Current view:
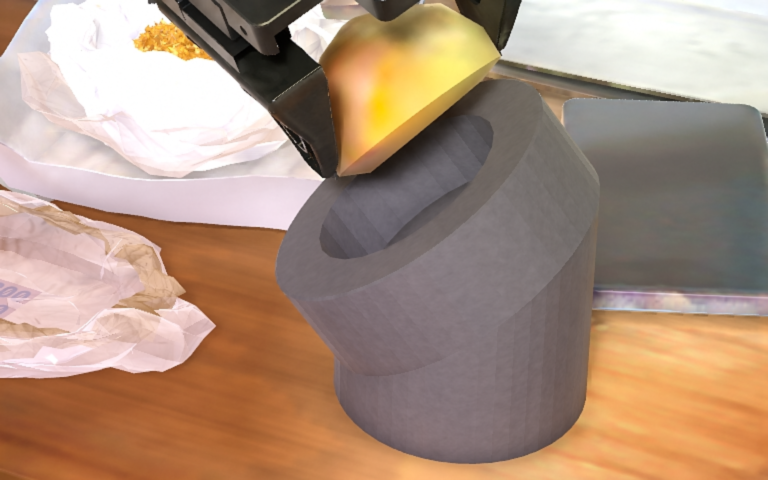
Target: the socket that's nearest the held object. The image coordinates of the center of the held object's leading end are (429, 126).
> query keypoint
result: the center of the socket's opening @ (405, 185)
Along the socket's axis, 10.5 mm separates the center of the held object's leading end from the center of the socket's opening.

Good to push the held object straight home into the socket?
No. Swing the held object's tail end 23° to the near side, pivoting on its leading end. Shift the held object 17.2 mm left and 1.7 mm to the near side. Then slide it straight in.
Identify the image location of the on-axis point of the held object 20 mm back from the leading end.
(388, 76)
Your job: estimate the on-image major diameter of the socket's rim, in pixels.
211
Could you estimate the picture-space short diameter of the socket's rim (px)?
83
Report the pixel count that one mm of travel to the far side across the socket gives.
1.2
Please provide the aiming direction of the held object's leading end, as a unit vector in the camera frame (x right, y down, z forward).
[0.63, 0.78, 0.00]
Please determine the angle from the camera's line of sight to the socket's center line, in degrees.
67
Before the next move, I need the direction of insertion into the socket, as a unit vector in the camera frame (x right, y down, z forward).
[0.57, 0.72, 0.40]
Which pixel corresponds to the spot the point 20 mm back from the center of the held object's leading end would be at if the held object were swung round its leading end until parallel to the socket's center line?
(392, 79)
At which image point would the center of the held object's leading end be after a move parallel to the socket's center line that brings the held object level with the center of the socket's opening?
(447, 150)
